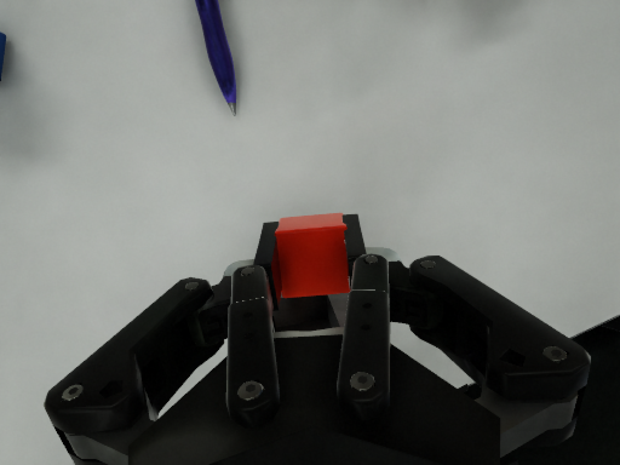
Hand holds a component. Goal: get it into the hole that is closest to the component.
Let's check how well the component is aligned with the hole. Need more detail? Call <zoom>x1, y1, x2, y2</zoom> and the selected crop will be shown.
<zoom>190, 120, 470, 400</zoom>
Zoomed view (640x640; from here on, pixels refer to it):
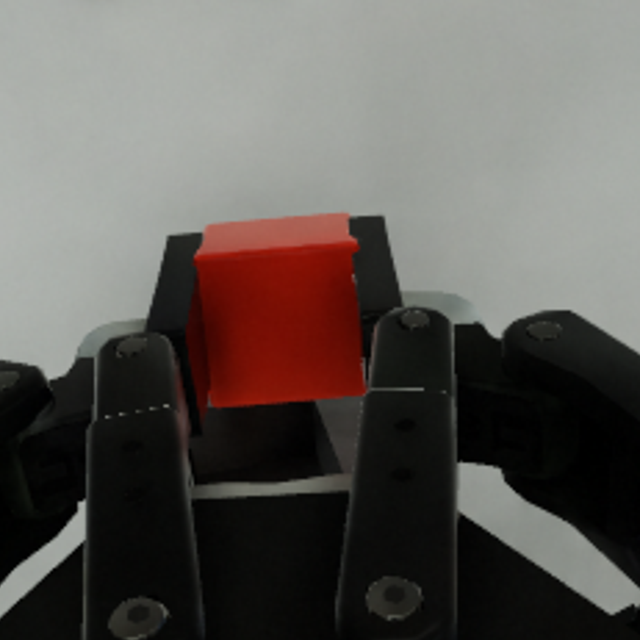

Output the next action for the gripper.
Swing the component's rear end 10 degrees nearer to the camera, pivoting on its leading end. Turn it 10 degrees anticlockwise, as seen from its rear end. Shift the component 11.3 mm to the left and 7.5 mm further from the camera. Then guide it straight in.

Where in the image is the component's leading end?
(290, 377)

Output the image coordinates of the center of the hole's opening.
(242, 444)

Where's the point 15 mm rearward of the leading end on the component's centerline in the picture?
(283, 304)

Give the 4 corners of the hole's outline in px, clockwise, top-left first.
(153, 415), (310, 389), (345, 477), (162, 510)

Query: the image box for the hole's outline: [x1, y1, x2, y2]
[153, 389, 345, 510]

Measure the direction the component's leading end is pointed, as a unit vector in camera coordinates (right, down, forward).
[0.10, 0.97, 0.22]

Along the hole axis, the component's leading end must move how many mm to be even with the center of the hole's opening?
19.1 mm

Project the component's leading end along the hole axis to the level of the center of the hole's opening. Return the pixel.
(299, 458)
